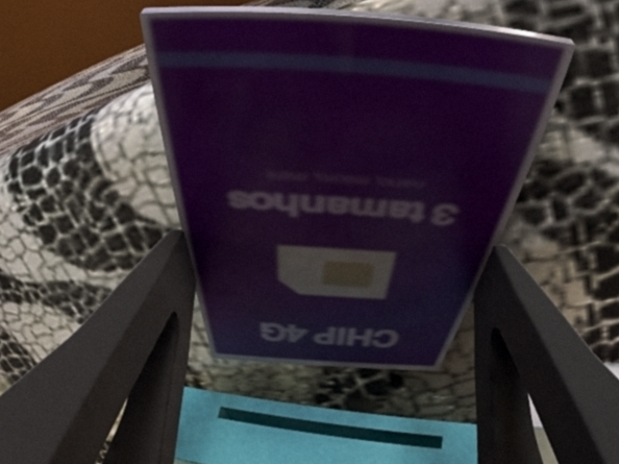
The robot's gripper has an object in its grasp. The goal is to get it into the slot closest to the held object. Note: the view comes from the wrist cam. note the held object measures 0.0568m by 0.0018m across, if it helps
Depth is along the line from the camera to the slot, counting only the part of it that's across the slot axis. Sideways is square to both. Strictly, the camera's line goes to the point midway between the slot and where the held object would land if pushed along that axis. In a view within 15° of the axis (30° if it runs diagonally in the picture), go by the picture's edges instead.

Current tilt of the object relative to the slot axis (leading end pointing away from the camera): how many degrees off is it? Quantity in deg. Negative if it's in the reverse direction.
-1

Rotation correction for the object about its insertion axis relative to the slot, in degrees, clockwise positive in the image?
+8
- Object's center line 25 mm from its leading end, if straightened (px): [307, 321]
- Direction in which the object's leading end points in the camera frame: [-0.02, 0.61, 0.79]
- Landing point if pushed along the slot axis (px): [329, 371]

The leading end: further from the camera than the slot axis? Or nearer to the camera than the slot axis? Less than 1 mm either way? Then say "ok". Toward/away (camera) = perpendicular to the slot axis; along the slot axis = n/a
Further

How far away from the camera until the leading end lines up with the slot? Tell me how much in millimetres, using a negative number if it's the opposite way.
-13.6
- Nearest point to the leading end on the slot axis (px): [322, 422]
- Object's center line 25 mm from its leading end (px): [332, 308]
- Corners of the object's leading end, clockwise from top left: [213, 351], [436, 364], [437, 371], [212, 357]

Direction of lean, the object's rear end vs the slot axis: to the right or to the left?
Right

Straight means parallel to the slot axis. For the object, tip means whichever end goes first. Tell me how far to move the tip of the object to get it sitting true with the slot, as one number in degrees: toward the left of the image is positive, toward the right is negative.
-14°
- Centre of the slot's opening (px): [326, 429]
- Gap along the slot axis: 6.4 mm

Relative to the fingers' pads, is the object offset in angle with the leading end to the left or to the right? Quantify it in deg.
Left, 1°

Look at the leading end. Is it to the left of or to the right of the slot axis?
Right

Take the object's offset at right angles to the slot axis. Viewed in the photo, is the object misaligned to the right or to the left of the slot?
Right
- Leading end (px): [325, 362]
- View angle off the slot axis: 16°
